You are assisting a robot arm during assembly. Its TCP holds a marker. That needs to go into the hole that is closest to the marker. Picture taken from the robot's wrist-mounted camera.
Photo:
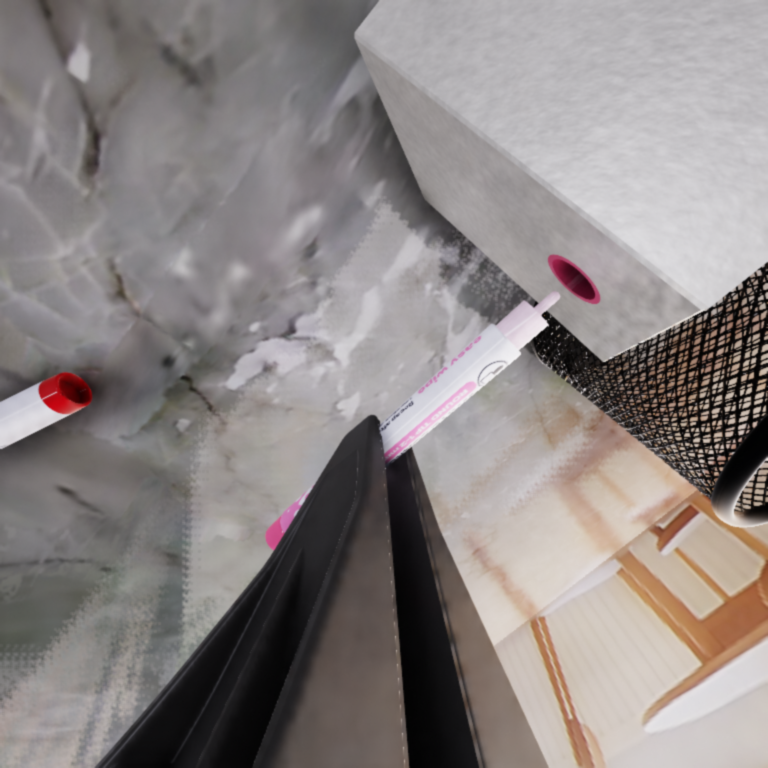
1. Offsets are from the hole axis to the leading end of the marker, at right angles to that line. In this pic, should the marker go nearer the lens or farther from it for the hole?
Nearer
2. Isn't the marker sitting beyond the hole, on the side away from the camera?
Yes
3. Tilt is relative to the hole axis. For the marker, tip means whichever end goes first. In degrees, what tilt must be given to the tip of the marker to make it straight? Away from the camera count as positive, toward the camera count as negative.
+6.3°
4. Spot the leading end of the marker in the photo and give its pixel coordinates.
(558, 292)
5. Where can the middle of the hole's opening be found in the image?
(573, 279)
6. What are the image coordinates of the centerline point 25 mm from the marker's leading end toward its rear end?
(471, 368)
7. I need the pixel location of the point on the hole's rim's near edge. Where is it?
(580, 272)
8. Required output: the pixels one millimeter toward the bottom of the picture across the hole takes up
4.8
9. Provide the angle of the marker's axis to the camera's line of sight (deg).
80.9
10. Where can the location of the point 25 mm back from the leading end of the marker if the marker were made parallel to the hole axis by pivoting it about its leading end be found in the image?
(472, 370)
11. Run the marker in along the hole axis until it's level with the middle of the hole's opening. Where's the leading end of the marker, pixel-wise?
(570, 282)
